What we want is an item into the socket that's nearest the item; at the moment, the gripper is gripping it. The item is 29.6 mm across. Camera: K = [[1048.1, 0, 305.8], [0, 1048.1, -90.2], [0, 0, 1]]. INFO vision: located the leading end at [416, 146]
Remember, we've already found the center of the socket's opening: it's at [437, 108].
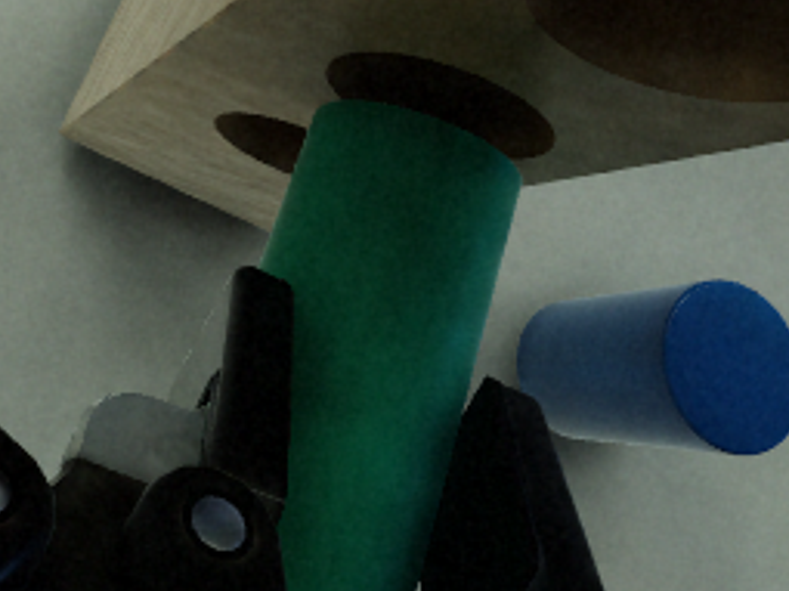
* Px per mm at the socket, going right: 7.8
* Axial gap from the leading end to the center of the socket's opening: 3 mm
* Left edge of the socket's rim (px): [325, 72]
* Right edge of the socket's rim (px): [553, 146]
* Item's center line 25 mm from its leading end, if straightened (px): [361, 329]
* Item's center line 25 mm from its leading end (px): [359, 328]
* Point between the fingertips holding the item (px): [344, 392]
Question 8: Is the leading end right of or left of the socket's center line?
Left
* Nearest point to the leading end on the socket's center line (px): [431, 127]
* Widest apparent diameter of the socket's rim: 240 px
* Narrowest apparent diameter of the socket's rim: 82 px
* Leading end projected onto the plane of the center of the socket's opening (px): [422, 129]
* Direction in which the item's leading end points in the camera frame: [0.34, -0.82, 0.46]
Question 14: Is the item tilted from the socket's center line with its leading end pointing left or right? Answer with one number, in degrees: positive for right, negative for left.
0
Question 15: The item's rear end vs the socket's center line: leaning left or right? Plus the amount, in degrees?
0°
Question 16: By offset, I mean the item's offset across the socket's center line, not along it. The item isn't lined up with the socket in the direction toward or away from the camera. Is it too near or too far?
Too far
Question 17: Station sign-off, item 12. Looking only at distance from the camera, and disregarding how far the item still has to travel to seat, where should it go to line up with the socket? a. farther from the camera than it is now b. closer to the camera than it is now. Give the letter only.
b
